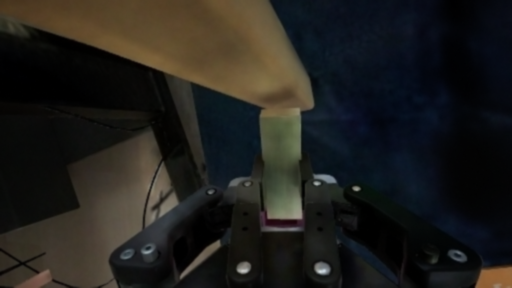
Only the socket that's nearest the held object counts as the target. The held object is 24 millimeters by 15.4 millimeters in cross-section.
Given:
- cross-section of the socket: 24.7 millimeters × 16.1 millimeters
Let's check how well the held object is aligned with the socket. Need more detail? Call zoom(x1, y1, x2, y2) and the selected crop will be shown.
zoom(190, 88, 390, 288)
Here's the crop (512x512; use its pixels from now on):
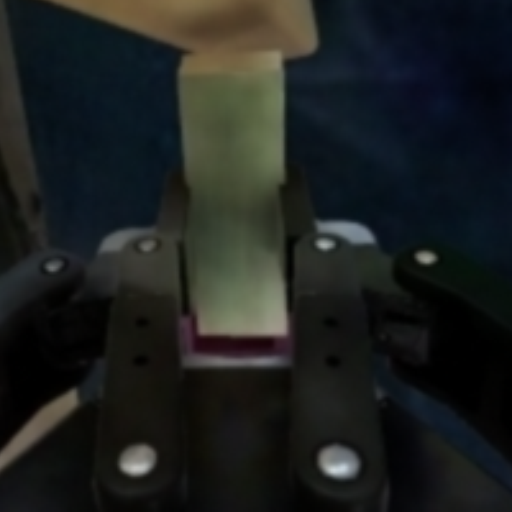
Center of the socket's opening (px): (233,331)
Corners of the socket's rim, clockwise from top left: (191,316), (273,311), (280,348), (191,353)
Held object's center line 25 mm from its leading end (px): (239,242)
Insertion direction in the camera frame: [0.08, 0.91, 0.42]
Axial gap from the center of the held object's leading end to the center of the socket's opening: 7 mm
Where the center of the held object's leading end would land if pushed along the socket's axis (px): (243,337)
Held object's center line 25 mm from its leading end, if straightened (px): (239,243)
